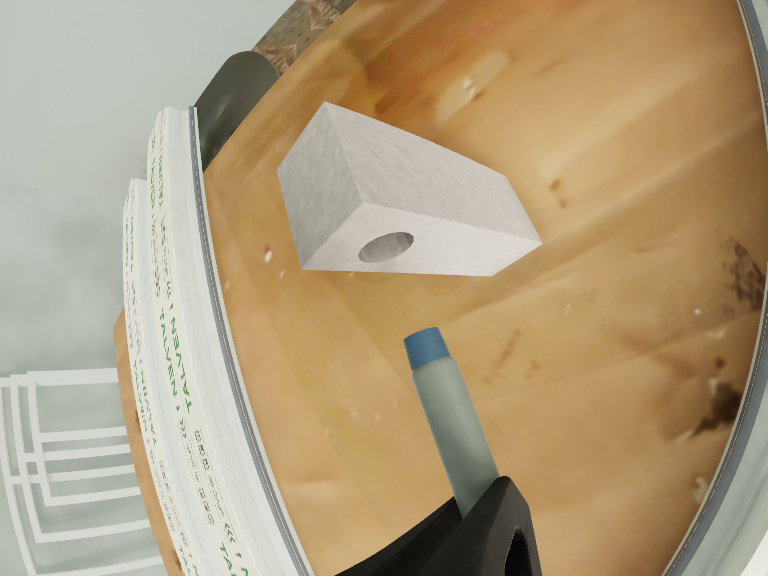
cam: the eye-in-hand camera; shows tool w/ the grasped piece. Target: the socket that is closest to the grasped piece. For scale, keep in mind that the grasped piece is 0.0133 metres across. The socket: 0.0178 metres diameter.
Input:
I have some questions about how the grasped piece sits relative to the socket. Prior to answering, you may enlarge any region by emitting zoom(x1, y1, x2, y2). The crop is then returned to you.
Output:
zoom(210, 210, 540, 540)
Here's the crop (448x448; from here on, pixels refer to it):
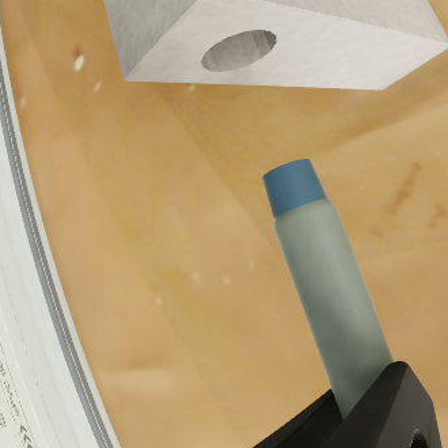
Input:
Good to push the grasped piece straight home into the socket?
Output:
Yes. It's lined up and straight, so push it straight in.
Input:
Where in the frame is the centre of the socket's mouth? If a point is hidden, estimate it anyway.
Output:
[239, 51]
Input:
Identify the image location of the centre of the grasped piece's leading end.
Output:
[286, 169]
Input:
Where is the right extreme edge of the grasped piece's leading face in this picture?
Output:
[310, 160]
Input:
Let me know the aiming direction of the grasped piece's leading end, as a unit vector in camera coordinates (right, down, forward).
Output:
[-0.32, -0.88, 0.36]
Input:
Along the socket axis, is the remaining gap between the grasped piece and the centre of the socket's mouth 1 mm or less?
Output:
no
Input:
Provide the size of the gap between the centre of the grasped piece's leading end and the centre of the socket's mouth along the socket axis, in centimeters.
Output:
2.9 cm
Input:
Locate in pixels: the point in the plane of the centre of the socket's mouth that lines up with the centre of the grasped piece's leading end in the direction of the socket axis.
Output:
[241, 50]
